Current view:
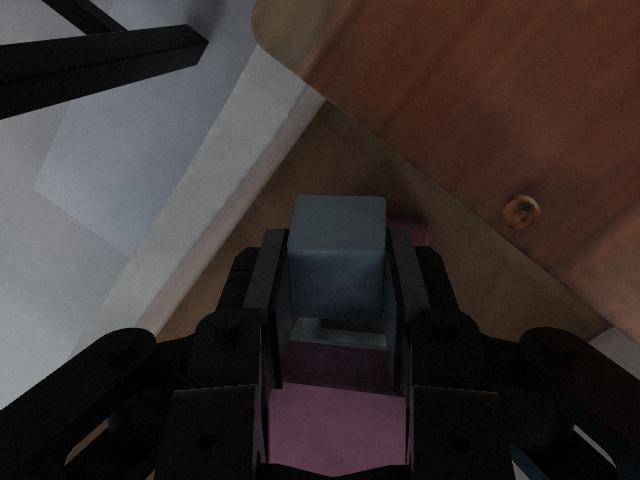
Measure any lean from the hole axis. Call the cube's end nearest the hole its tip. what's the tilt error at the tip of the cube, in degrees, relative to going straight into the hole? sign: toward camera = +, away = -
-14°
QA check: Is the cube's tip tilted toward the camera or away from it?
The tip is tilted 14° away from the camera.
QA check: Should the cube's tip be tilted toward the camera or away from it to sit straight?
The tip should be tilted 14° toward the camera.
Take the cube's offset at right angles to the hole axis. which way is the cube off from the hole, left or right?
left
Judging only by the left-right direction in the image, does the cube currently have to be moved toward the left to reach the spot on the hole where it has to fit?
No
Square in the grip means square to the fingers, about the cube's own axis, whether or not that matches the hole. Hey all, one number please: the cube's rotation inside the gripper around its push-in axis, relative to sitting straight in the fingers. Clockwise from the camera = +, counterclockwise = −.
4°
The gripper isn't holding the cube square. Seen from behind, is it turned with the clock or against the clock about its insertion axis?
It's turned with the clock.
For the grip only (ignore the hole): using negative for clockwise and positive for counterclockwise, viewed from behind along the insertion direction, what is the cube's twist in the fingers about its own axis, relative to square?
-4°
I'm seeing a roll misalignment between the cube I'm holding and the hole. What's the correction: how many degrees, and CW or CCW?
7° CW
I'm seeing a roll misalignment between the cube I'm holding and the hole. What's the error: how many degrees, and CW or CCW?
7° CCW
